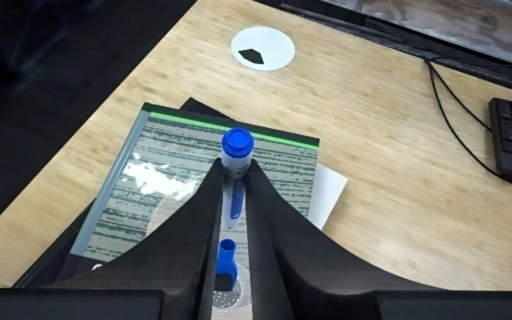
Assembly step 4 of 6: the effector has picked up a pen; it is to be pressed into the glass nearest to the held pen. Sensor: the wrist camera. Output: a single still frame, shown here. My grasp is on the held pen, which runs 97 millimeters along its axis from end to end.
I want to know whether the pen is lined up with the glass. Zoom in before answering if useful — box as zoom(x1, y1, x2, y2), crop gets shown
zoom(100, 40, 380, 320)
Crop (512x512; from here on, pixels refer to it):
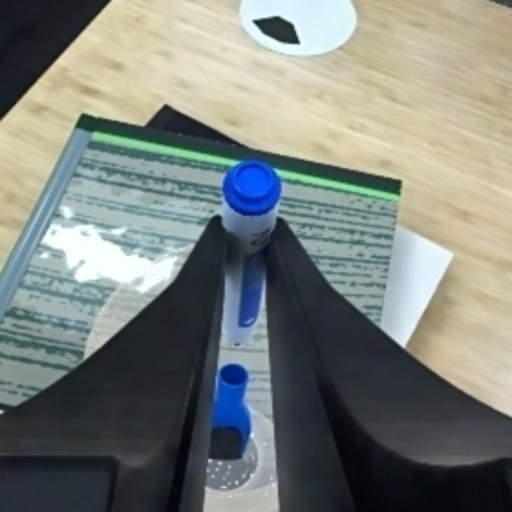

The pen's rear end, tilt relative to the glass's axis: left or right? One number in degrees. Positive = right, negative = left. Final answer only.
1.0

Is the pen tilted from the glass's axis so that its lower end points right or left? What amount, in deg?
Left, 1.0°

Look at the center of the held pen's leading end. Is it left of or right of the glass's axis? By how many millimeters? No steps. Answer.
Right, 4.0 mm

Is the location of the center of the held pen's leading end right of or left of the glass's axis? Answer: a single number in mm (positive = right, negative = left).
4.0

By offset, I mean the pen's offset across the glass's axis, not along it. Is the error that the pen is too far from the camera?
Yes

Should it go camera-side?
Yes.

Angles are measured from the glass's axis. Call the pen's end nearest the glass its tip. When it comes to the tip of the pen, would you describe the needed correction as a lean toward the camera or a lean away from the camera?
Toward

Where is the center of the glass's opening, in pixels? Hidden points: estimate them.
[223, 358]

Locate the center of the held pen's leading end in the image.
[237, 342]

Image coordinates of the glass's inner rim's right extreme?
[351, 357]

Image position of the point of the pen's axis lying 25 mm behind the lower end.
[239, 314]

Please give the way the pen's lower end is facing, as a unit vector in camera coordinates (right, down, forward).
[-0.09, 0.44, 0.89]

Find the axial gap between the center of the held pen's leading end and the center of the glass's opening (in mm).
1.2 mm

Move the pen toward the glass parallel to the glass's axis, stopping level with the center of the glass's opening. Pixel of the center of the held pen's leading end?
[237, 343]

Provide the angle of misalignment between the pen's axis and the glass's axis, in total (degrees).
6.3°
